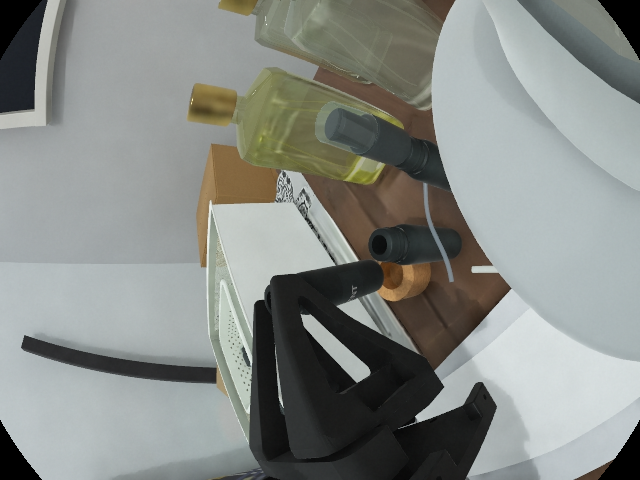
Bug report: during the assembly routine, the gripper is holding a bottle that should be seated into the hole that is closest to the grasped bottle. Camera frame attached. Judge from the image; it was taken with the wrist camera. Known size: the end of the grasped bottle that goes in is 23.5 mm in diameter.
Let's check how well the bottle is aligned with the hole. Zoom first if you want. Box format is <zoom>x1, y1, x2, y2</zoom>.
<zoom>280, 210, 430, 360</zoom>
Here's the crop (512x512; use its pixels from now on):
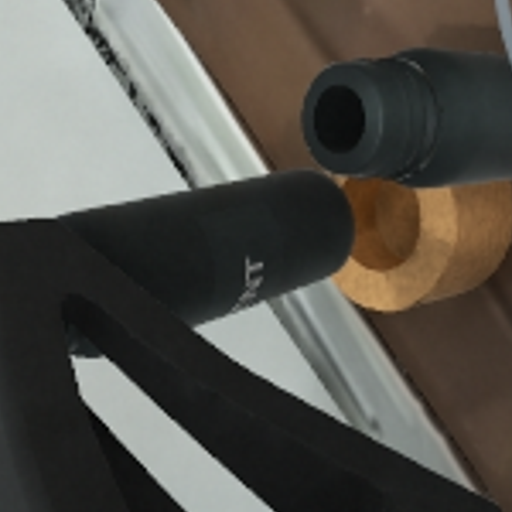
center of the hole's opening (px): (377, 217)
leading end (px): (312, 223)
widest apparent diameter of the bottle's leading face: 112 px
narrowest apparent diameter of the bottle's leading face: 89 px
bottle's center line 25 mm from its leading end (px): (232, 245)
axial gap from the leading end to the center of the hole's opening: 23.4 mm
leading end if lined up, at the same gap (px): (306, 226)
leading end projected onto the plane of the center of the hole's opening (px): (383, 213)
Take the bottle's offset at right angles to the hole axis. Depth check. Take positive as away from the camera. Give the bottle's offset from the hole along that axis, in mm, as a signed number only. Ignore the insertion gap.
-1.8
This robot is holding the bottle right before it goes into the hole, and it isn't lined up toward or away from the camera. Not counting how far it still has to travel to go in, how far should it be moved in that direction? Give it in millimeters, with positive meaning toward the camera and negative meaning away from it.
-1.8 mm
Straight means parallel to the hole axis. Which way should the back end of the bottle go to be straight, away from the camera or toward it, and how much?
Away from the camera, 7 degrees.
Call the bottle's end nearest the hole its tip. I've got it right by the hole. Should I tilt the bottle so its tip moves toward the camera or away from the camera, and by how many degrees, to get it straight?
Tip toward the camera, 7°
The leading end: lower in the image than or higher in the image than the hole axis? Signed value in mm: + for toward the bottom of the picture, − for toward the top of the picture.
-0.6
